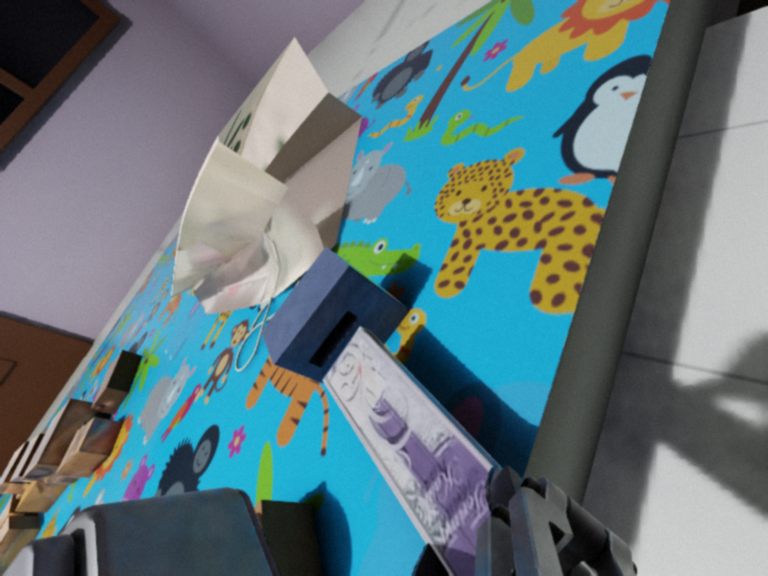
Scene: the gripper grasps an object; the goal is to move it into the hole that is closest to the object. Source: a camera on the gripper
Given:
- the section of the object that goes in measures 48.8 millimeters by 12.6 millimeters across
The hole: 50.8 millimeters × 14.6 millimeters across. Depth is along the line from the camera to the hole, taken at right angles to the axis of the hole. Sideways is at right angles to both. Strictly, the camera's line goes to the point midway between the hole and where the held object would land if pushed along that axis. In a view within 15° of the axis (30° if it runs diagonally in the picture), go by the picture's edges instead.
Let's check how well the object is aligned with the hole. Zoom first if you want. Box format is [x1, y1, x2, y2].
[240, 276, 540, 576]
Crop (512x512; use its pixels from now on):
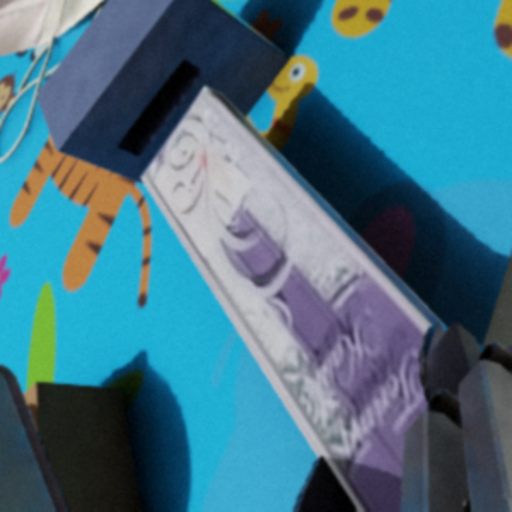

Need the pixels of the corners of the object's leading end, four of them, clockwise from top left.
(204, 84), (221, 92), (158, 181), (138, 176)

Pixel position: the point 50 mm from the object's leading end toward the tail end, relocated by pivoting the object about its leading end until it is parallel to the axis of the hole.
(234, 210)

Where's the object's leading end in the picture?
(180, 134)

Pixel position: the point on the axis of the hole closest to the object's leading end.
(179, 135)

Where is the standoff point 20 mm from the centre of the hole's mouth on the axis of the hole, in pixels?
(177, 132)

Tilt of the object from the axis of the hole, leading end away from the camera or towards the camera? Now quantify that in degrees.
towards, 6°

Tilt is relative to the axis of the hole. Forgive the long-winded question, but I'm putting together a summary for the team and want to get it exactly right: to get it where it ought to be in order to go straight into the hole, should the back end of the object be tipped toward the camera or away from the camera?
Toward

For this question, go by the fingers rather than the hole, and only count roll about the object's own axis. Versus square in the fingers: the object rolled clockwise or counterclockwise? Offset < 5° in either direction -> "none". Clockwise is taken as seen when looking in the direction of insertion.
none

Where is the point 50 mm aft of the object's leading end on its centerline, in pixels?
(243, 214)

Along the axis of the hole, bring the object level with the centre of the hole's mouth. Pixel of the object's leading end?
(162, 107)

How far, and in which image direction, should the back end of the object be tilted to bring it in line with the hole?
2° to the left

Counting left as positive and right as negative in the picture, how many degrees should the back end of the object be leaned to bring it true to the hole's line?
2°

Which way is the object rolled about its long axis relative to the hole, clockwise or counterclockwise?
counterclockwise

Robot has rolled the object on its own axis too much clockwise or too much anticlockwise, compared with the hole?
anticlockwise

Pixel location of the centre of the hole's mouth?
(161, 108)

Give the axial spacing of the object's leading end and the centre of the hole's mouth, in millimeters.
22.6 mm

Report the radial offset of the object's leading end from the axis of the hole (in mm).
0.6 mm
